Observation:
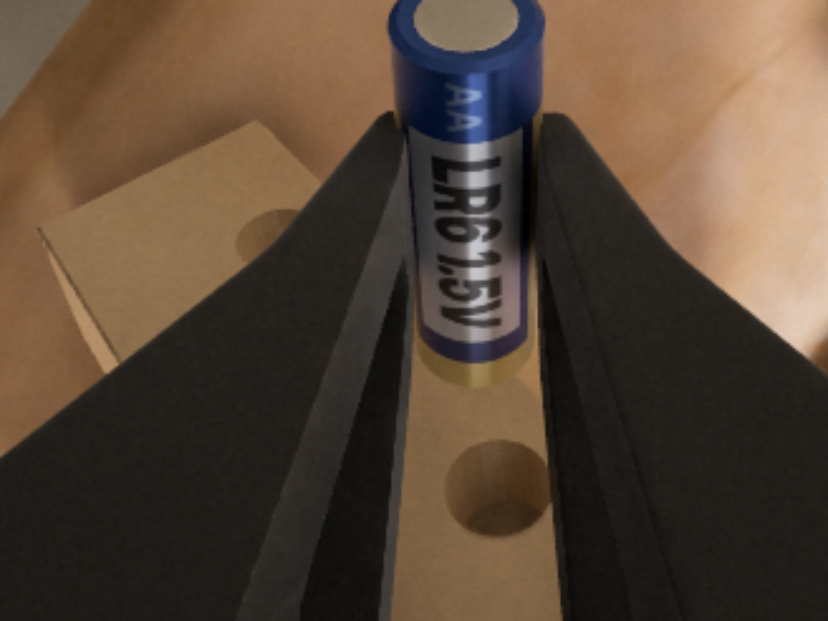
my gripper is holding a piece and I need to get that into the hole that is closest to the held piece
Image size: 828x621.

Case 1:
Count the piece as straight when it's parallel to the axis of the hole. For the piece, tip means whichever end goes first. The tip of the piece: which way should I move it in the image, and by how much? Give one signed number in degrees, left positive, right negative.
-4°

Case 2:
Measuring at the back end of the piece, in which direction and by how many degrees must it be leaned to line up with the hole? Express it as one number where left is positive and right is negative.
+4°

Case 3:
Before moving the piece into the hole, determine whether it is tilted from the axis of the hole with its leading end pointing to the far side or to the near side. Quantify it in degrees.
7° to the far side

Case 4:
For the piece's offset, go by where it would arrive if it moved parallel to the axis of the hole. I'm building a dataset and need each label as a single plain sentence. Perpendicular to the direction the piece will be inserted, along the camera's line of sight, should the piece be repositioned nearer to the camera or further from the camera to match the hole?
It should be repositioned further from the camera.

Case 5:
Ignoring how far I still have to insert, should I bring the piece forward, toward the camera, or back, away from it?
I should bring it back.
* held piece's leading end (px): (474, 340)
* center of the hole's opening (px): (497, 486)
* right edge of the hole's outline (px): (551, 478)
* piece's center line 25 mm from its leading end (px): (471, 201)
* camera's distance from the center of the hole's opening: 16.8 cm
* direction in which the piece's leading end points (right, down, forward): [0.04, 0.76, 0.65]
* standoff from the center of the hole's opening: 3.4 cm
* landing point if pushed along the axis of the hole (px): (499, 505)
